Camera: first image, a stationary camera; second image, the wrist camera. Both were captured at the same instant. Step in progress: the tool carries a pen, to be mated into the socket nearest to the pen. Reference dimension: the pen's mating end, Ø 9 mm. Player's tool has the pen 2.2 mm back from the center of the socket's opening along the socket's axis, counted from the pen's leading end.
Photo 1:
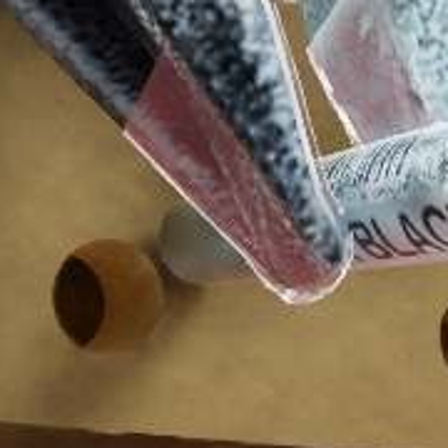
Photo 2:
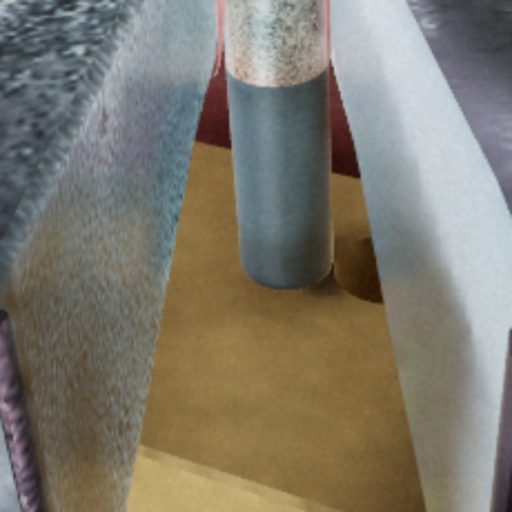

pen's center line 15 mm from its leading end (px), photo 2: [280, 130]
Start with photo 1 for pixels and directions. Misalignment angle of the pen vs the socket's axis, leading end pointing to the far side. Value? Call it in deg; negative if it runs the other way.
+1
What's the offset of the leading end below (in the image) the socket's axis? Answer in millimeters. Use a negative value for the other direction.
-3.9
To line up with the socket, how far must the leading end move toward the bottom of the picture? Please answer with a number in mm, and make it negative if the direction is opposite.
+3.9
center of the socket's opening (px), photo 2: [392, 268]
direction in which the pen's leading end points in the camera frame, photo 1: [-0.29, 0.06, 0.95]
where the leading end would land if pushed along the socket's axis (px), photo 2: [288, 284]
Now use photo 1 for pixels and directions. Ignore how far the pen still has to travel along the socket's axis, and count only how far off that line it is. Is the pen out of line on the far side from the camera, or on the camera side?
On the far side from the camera, 9.2 mm.
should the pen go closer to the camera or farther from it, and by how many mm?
closer to the camera, 9.2 mm
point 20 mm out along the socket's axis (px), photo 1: [179, 287]
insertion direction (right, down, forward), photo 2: [0.11, 0.88, 0.46]
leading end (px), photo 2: [287, 266]
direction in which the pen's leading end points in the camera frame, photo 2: [0.09, 0.88, 0.47]
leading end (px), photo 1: [199, 240]
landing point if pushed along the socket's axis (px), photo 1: [191, 241]
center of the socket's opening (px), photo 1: [108, 296]
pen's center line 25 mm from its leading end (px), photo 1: [296, 221]
